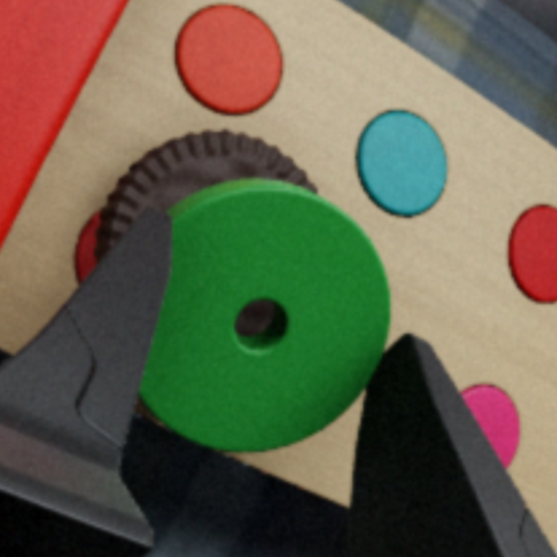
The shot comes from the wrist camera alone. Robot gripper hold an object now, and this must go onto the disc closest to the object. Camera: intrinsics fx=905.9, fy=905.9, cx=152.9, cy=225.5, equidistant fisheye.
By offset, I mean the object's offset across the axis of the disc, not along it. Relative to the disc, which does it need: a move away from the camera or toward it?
away
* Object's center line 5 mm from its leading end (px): [256, 321]
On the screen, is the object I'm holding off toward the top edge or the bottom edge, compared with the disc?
bottom
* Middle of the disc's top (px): [227, 255]
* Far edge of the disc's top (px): [338, 248]
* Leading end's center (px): [248, 311]
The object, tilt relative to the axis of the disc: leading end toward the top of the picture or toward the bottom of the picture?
Up
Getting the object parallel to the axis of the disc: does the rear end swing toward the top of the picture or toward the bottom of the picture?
Up
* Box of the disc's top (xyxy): [106, 133, 337, 378]
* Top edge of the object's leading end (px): [247, 178]
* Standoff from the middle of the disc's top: 16.0 mm
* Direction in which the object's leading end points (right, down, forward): [-0.14, -0.21, 0.97]
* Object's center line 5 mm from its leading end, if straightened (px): [261, 311]
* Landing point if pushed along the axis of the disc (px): [214, 311]
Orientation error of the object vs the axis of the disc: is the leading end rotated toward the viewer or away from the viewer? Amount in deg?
Away, 9°
